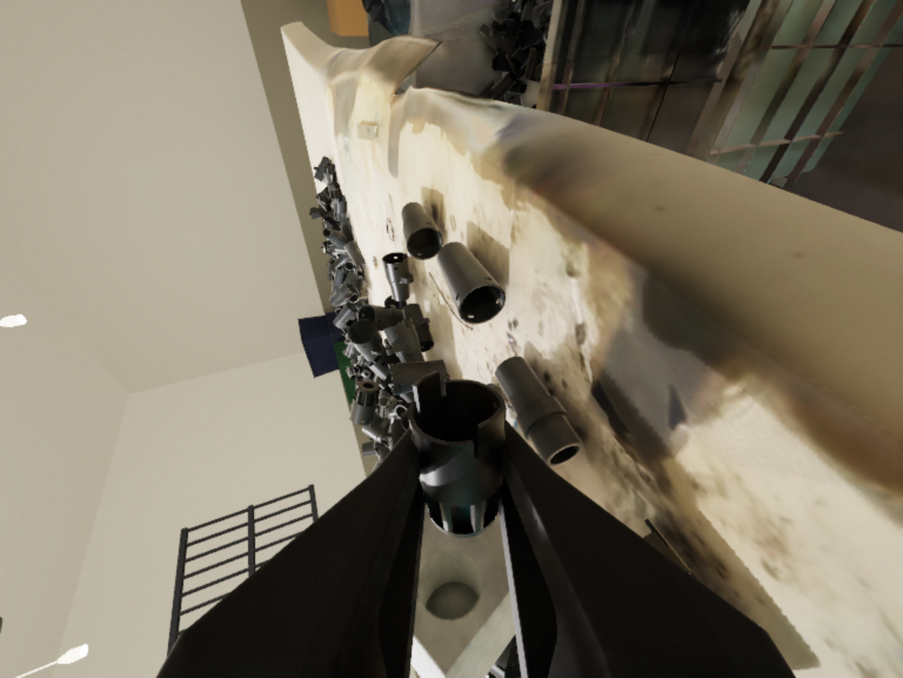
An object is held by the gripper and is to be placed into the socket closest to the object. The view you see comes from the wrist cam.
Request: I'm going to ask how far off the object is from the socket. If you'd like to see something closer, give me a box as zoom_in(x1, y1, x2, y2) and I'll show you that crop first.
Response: zoom_in(210, 208, 680, 678)
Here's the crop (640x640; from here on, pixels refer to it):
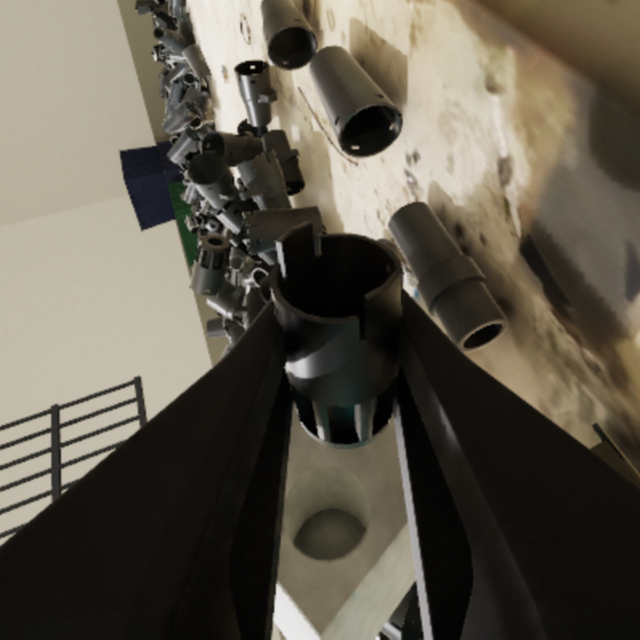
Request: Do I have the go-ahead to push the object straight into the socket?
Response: Not yet. Move the object 7 mm left and 6 mm away from the camera. Then push it straight in.
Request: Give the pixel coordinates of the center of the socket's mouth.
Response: (326, 509)
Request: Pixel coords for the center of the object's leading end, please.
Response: (345, 403)
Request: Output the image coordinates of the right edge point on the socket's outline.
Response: (370, 504)
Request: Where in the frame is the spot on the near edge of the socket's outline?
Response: (330, 560)
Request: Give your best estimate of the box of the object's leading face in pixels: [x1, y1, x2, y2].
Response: [297, 364, 393, 450]
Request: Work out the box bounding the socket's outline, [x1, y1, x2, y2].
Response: [283, 465, 370, 560]
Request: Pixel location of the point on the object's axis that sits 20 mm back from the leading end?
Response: (341, 341)
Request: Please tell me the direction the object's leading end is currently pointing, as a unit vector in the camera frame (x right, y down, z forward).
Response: [0.06, 0.86, 0.51]
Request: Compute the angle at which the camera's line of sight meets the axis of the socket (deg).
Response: 26
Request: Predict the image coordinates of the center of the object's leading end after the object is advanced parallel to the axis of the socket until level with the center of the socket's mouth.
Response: (354, 529)
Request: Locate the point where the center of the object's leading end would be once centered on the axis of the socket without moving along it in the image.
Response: (311, 384)
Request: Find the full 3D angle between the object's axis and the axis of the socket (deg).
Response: 0
